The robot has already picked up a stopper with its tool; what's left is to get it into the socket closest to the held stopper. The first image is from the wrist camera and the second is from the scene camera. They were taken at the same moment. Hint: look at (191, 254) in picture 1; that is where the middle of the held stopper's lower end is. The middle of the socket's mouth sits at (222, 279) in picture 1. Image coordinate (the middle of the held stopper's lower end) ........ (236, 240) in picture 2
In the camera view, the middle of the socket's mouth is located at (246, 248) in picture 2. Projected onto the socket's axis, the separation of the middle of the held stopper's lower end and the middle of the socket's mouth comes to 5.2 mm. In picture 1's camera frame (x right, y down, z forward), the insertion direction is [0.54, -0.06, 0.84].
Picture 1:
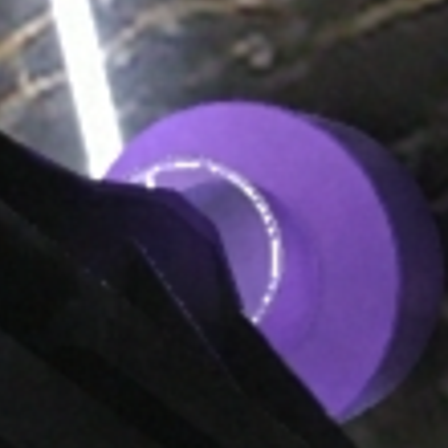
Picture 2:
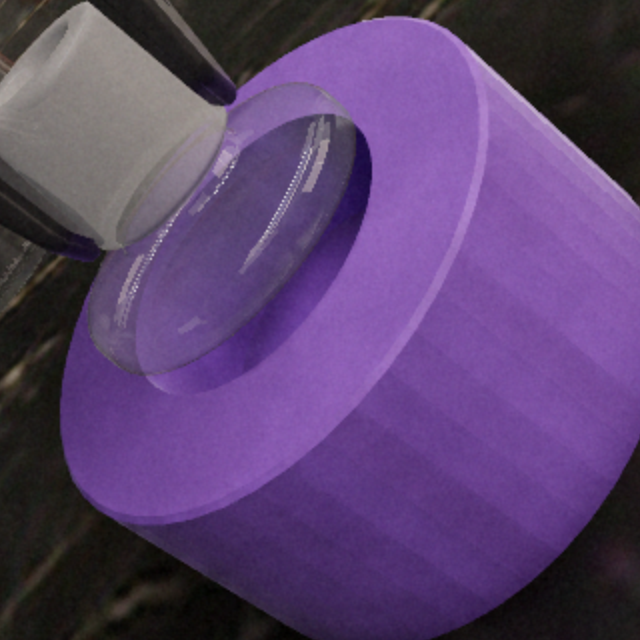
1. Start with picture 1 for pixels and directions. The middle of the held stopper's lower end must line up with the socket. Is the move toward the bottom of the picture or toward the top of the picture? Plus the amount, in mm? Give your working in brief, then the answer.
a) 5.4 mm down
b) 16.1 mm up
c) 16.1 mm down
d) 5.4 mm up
Leading end at (191, 254), socket at (222, 279)
Gap along the axis ≈ 5.2 mm
Pushed straight in, it lands at (202, 253)
Its miss has a component of 27.9 px toward the top of the picture
Scale that way ≈ 5.13 px/mm
Offset = 27.9 / 5.13 = 5.4 mm
Final answer: a
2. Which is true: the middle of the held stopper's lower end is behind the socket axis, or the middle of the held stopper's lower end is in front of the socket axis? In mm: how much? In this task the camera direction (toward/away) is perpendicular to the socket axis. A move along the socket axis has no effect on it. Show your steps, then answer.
Picture 1: leading end at (191, 254), socket at (222, 279)
Picture 2: leading end at (236, 240), socket at (246, 248)
Let g be the gap along the axis, d the offset away from picture 1's camera, and s the offset downward in picture 1
s ≈ -5.4 mm
In picture 1 it looks 5.3 mm out along the axis: 0.41 g + 0.91 d + 0.03 s = 5.3
In picture 2 it looks 1.4 mm out along the axis: 0.88 g - 0.27 d + 0.4 s = 1.4
Solving: g = 5.2 mm, d = 3.7 mm
Final answer: 3.7 mm behind
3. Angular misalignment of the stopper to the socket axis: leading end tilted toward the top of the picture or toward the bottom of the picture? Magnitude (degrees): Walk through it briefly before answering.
Leading end at (191, 254)
10 mm back along its center line: (168, 262)
If it were straight, that would be at (167, 255)
The difference has a component of 7.1 px toward the bottom of the picture
At about 5.44 px/mm, that's 7.1 / 5.44 = 1.3 mm
Its back end leans asin(1.3 / 10) = 7° that way, so its leading end points toward the top of the picture
Final answer: 7° up
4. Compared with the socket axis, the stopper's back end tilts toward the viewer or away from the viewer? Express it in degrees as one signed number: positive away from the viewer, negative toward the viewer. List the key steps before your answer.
If it were straight, the stopper would be seen about 26° from end-on
It's seen about 26° from end-on
Its back end leans 26 - 26 = 0°
Final answer: 0
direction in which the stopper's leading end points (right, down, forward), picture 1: [0.51, -0.19, 0.84]
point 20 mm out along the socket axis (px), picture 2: (120, 153)
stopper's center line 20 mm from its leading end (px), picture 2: (104, 127)
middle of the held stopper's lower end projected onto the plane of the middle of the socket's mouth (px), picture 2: (268, 265)
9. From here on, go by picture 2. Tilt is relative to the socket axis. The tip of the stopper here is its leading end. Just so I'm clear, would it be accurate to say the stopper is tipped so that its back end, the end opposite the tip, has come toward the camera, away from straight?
No
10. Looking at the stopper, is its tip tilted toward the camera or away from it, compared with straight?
toward
